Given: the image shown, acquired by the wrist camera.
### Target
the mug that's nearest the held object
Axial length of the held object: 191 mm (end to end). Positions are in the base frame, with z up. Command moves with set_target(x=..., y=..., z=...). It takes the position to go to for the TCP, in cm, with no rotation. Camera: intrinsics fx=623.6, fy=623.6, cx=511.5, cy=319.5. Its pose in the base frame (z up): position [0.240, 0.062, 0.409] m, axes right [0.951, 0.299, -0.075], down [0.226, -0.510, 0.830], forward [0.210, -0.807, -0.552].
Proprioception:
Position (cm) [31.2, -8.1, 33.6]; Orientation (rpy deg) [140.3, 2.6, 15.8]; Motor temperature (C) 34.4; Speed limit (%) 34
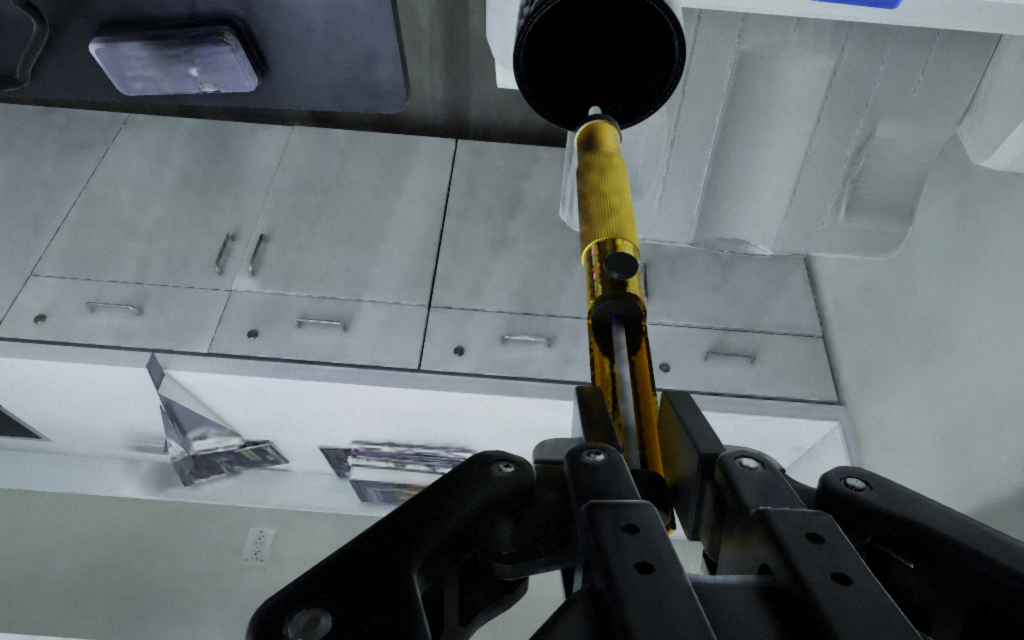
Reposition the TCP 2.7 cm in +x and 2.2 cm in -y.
set_target(x=33.9, y=-10.3, z=33.6)
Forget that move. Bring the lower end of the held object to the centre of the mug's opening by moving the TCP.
set_target(x=31.9, y=-9.4, z=28.3)
